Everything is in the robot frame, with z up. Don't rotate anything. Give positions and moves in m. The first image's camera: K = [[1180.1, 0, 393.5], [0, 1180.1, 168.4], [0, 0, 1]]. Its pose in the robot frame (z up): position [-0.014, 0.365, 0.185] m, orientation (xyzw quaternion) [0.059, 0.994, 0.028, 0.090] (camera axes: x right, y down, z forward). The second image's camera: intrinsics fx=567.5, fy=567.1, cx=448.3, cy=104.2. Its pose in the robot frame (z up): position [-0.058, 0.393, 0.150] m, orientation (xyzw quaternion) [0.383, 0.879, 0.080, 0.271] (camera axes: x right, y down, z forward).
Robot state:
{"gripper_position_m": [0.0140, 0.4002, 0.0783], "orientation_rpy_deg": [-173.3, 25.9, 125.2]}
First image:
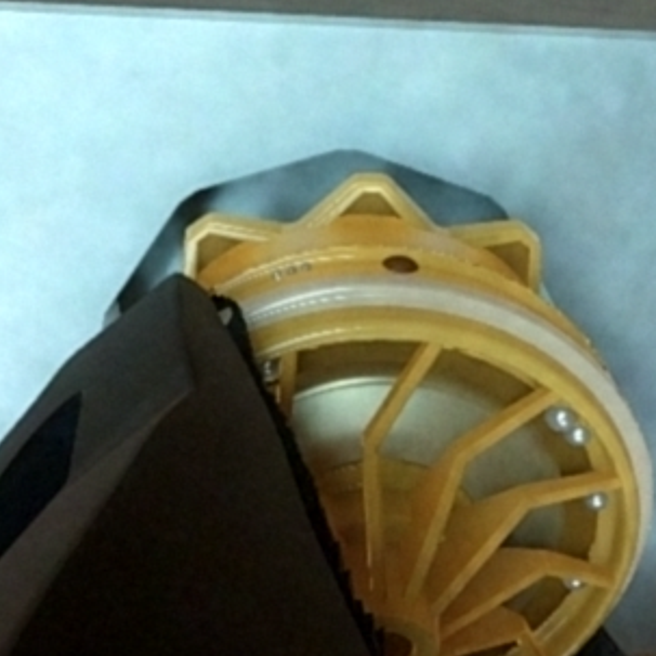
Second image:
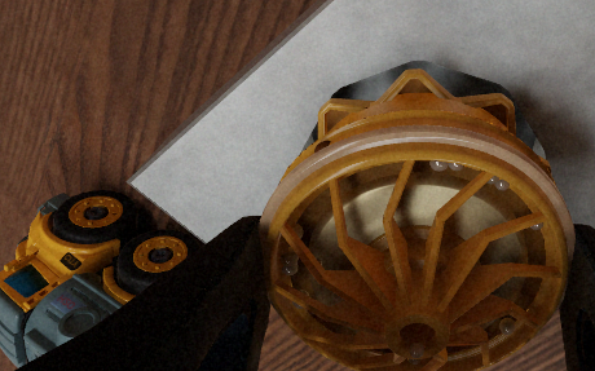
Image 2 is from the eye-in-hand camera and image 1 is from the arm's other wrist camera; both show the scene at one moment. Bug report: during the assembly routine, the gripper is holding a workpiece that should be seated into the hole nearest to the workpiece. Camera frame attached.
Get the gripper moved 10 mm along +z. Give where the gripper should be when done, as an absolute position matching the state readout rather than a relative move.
[0.0140, 0.4002, 0.0883]
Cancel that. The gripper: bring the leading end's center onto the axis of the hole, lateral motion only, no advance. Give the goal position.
[0.0157, 0.4019, 0.0781]
